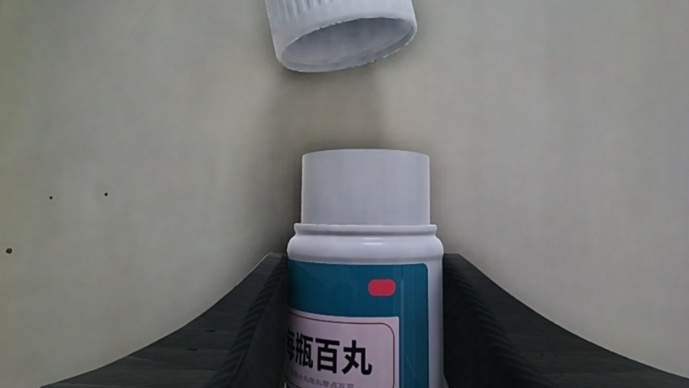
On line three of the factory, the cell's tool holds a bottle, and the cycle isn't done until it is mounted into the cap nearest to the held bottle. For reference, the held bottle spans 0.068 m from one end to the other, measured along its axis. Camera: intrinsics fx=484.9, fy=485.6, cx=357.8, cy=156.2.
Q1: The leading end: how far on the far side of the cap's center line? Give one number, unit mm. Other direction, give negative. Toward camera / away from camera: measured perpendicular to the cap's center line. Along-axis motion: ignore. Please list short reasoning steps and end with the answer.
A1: Leading end at [365, 157], cap at [347, 47]
Gap along the axis ≈ 28.0 mm
Pushed straight in, it lands at [341, 48]
Its miss has a component of 0.2 px to the near side
Scale that way ≈ 1.34 px/mm
Offset = 0.2 / 1.34 = 0.1 mm
Answer: -0.1
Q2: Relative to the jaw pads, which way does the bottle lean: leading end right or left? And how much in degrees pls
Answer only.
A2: 0°
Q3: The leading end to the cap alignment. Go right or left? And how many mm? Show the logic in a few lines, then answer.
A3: Leading end at [365, 157], cap at [347, 47]
Gap along the axis ≈ 28.0 mm
Pushed straight in, it lands at [341, 48]
Its miss has a component of 6.2 px left
Scale that way ≈ 4.02 px/mm
Offset = 6.2 / 4.02 = 1.5 mm
Answer: Right, 1.5 mm
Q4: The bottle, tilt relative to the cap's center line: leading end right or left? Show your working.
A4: Leading end at [365, 157]
50 mm back along its center line: [364, 374]
If it were straight, that would be at [412, 368]
The difference has a component of 47.6 px left
At about 4.34 px/mm, that's 47.6 / 4.34 = 11.0 mm
Its rear end leans asin(11.0 / 50) = 13° that way, so its leading end points right
Answer: Right
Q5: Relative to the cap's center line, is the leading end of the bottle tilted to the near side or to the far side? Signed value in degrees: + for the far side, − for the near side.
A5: 1
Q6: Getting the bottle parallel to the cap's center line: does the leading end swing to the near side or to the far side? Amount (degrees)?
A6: Near side, 1°
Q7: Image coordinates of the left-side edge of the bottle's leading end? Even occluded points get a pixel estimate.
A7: [303, 157]
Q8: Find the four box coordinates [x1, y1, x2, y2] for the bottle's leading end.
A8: [302, 149, 429, 164]
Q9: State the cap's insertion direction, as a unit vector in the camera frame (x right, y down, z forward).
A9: [-0.21, -0.97, 0.11]
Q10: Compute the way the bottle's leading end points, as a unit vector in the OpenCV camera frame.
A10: [0.01, -0.99, 0.13]
